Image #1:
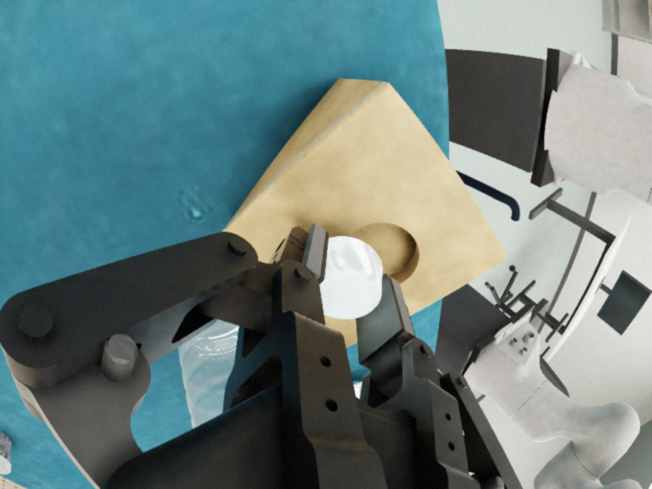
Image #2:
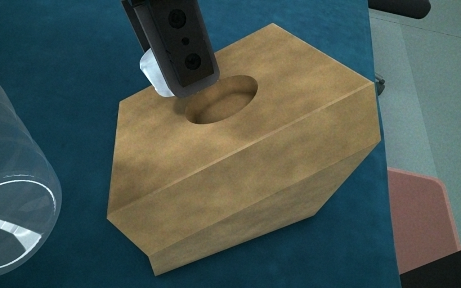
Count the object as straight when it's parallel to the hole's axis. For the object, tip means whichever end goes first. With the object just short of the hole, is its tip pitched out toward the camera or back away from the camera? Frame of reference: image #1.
Out toward the camera
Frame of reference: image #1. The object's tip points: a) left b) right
b
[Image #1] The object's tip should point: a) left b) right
a
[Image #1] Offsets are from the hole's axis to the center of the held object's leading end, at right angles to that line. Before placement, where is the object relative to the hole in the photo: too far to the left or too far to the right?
It's too far to the left.
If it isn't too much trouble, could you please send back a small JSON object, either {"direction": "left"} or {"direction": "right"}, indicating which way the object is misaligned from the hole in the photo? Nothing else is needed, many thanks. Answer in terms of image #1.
{"direction": "left"}
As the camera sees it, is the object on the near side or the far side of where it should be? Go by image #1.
the near side
